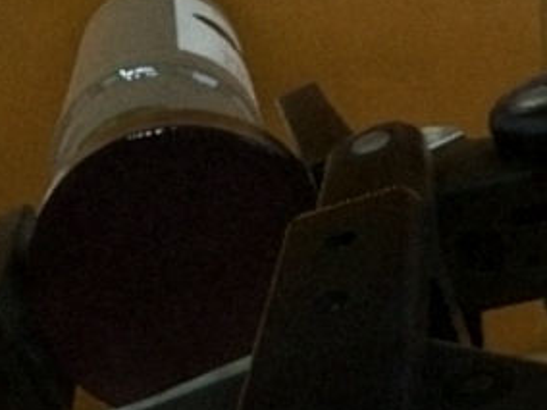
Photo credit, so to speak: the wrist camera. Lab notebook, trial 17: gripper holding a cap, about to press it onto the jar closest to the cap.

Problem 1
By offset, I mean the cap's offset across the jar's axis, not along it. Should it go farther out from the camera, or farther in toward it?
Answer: Farther out from the camera, 4 mm.
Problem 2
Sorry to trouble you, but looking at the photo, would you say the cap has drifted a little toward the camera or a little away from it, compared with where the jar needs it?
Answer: toward
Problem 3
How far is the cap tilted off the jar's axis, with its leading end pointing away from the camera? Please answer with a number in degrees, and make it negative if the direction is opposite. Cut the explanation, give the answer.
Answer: 9
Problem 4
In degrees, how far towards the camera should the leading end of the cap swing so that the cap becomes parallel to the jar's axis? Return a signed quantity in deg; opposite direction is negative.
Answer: 9
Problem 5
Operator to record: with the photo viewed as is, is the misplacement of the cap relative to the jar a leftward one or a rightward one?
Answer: Rightward
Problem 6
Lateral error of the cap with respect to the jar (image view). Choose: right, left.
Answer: Right
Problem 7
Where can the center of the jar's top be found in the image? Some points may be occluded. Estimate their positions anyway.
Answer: (160, 195)
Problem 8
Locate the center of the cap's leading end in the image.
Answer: (184, 255)
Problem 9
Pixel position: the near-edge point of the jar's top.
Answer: (156, 91)
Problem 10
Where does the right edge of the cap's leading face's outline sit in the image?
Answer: (333, 251)
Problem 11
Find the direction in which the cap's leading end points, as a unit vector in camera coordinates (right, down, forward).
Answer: [-0.01, -0.27, 0.96]
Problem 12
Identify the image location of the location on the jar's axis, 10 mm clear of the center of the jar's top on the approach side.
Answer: (160, 220)
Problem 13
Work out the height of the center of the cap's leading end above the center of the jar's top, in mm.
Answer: 30 mm
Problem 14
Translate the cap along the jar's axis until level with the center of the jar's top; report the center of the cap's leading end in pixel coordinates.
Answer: (180, 174)
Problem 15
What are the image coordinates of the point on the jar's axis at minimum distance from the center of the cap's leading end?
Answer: (161, 279)
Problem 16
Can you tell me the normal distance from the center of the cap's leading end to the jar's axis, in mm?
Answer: 5 mm
